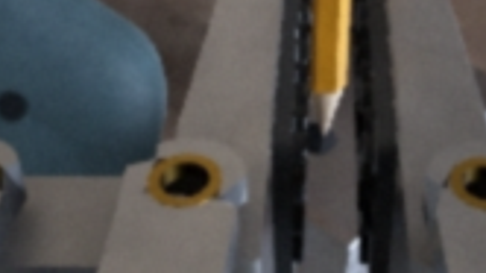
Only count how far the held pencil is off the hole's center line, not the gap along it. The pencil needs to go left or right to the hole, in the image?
Left
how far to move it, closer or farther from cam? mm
farther, 2 mm
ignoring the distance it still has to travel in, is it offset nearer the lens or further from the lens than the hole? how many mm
nearer the lens, 2 mm
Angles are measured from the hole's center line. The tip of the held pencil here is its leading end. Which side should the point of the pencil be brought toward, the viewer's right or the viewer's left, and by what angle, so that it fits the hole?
The viewer's left, 5.2°
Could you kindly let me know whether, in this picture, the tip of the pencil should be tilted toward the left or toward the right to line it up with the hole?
The tip should be tilted toward the left.
